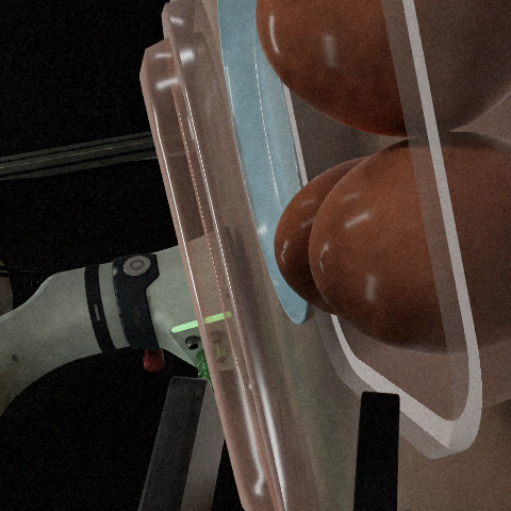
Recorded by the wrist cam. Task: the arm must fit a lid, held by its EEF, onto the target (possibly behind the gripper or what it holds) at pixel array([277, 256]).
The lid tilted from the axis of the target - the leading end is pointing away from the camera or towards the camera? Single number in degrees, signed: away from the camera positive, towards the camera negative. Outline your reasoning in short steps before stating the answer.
If it were straight, the lid would be seen about 85° from end-on
It's seen about 86° from end-on
Its rear end leans 86 - 85 = 1° away from the camera, so its leading end points towards the camera
So: -1

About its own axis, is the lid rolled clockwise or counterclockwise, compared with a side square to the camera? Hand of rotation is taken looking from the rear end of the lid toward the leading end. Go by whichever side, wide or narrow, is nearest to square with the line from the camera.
clockwise

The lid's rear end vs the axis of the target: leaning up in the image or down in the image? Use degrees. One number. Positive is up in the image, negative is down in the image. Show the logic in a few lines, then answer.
Leading end at (245, 265)
10 mm back along its center line: (201, 275)
If it were straight, that would be at (201, 274)
The difference has a component of 0.7 px down in the image
At about 4.43 px/mm, that's 0.7 / 4.43 = 0.2 mm
Its rear end leans asin(0.2 / 10) = 1° that way, so its leading end points up in the image
So: -1

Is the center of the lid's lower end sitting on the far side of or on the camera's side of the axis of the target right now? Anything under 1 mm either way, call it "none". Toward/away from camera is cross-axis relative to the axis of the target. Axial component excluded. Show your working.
Leading end at (245, 265), target at (277, 256)
Gap along the axis ≈ 8.1 mm
Pushed straight on, it lands at (279, 257)
Its miss has a component of 1.5 px towards the camera
Scale that way ≈ 0.59 px/mm
Offset = 1.5 / 0.59 = 2.5 mm
So: camera's side

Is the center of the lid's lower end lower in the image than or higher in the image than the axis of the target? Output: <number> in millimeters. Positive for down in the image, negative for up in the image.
0.3

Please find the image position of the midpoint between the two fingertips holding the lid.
(287, 416)

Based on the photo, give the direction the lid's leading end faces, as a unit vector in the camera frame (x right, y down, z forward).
[0.96, -0.23, 0.16]

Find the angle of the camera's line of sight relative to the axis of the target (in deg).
82°

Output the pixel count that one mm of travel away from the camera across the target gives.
0.6

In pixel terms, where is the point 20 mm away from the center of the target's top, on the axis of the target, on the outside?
(192, 275)
